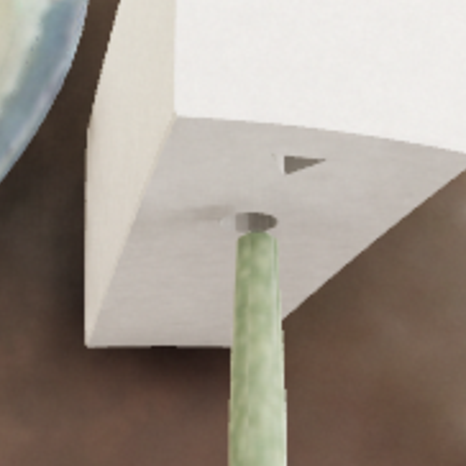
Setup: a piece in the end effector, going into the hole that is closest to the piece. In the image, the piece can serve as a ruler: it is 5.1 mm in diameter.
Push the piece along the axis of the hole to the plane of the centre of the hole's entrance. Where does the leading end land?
[256, 206]

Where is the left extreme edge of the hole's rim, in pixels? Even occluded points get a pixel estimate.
[219, 223]

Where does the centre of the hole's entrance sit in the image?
[248, 222]

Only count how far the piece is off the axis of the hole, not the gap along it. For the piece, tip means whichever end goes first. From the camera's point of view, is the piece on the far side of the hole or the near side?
The near side

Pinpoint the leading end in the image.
[257, 233]

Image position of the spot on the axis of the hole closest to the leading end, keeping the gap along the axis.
[249, 249]

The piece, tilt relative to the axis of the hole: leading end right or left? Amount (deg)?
Right, 1 degree

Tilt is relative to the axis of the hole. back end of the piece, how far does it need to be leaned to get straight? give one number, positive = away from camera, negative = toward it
+8°

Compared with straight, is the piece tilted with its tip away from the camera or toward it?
It's tilted with its tip away from the camera.

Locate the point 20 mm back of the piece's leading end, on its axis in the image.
[257, 416]

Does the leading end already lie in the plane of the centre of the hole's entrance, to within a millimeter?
No

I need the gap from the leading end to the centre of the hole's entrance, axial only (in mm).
3 mm

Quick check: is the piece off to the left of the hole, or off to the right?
It's off to the right.

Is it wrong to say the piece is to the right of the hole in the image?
No
